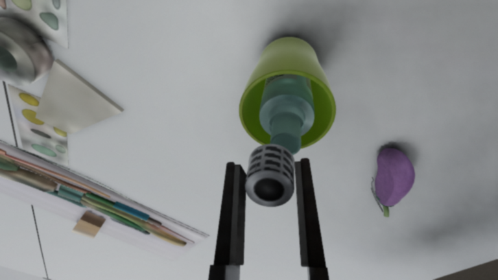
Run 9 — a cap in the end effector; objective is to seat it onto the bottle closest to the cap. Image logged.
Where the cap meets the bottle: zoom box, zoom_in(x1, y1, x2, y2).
zoom_in(220, 110, 340, 230)
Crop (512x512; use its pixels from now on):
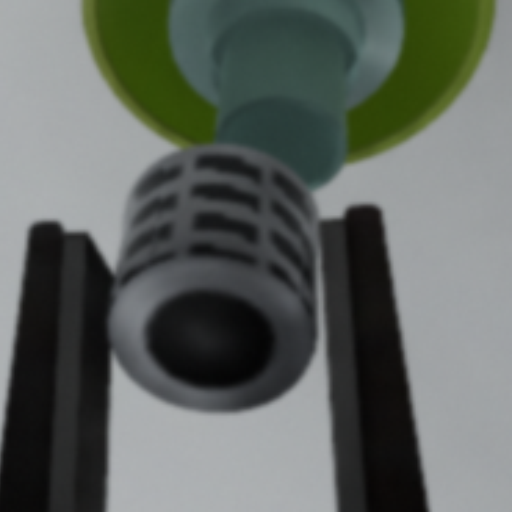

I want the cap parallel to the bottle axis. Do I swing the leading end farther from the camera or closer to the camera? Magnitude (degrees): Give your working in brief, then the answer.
If it were straight, the cap would be seen about 46° from end-on
It's seen about 36° from end-on
Its back end leans 46 - 36 = 10° closer to the camera, so its leading end points farther from the camera
Answer: 10° closer
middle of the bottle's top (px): (280, 148)
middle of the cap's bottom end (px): (220, 227)
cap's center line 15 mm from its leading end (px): (214, 297)
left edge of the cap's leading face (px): (123, 221)
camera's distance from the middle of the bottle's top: 15.8 cm
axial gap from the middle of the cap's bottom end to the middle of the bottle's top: 17.4 mm
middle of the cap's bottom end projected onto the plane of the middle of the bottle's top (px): (227, 146)
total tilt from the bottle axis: 10°
